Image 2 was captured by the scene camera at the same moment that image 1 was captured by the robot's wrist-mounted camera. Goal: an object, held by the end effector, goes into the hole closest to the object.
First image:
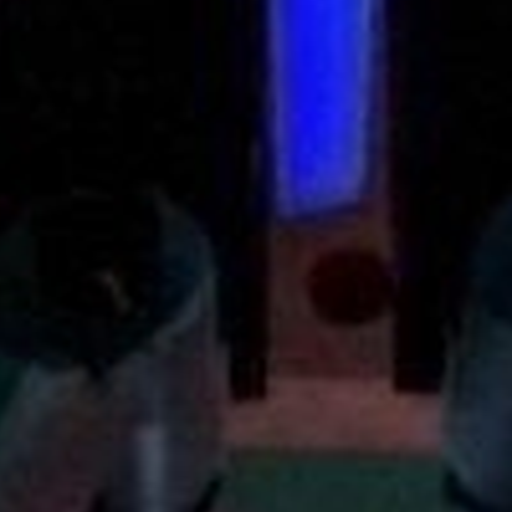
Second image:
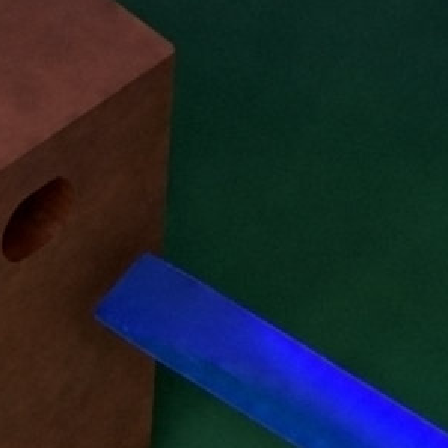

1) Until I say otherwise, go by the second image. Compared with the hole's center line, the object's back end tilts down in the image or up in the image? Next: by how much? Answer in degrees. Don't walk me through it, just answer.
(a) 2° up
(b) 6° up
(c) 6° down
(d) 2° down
b
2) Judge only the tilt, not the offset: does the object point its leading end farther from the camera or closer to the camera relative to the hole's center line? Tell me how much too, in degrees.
closer, 3°
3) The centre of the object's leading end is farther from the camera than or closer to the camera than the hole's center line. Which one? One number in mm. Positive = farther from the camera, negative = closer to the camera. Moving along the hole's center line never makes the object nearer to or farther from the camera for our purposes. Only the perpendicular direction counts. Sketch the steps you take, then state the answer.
The second image: leading end at [118, 283], hole at [37, 219]
The first image: leading end at [319, 205], hole at [351, 286]
Let g be the gap along the axis, d the offset away from the second image's camera, and s the offset downward in the second image
s ≈ 0.0 mm
In the second image it looks 9.7 mm out along the axis: 0.88 g + 0.48 d = 9.7
In the first image it looks -6.0 mm across the axis (right is positive): -0.79 d + 0.61 s = -6.0
Solving: g = 6.9 mm, d = 7.6 mm
Answer: +7.6
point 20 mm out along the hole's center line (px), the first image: [377, 215]
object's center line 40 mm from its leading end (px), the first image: [320, 36]
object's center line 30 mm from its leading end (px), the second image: [371, 439]
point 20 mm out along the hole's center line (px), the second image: [188, 337]
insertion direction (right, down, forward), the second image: [-0.70, -0.55, 0.45]
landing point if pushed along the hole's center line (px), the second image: [67, 243]
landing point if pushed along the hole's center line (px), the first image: [311, 230]
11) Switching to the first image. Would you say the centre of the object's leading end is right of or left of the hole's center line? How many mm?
left, 5.9 mm
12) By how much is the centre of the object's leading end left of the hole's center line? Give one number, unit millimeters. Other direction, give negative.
+5.9
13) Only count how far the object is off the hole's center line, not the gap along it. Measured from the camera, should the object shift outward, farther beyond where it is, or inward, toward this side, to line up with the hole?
Inward
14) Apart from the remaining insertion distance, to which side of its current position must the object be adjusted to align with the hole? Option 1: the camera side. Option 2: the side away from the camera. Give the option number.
1
